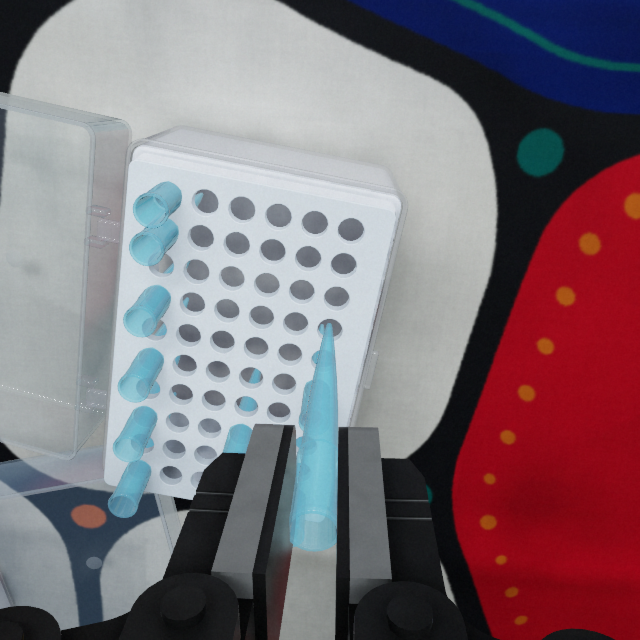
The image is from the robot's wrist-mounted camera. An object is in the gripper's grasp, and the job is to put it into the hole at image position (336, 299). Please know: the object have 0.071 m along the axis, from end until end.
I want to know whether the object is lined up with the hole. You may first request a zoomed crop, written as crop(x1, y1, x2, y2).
crop(230, 220, 420, 410)
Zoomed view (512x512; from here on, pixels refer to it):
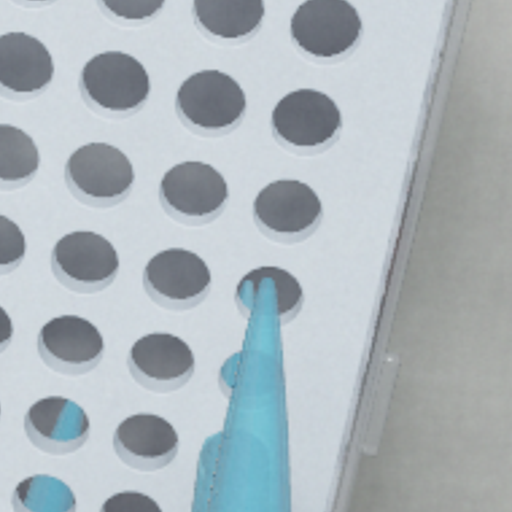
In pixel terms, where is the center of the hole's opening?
[287, 213]
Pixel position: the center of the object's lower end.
[267, 284]
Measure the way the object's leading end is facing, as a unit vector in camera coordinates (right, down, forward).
[0.05, -0.47, 0.88]
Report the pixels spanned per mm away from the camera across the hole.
8.5
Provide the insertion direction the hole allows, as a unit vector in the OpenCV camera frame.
[0.04, -0.38, 0.92]
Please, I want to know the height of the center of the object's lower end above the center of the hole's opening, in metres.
0.0294 m
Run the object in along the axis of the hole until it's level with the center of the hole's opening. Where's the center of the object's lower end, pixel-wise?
[274, 181]
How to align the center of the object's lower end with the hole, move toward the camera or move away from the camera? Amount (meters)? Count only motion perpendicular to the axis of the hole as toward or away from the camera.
Away, 0.0037 m
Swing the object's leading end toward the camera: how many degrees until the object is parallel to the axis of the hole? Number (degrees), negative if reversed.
-6
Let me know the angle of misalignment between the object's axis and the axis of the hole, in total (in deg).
6°
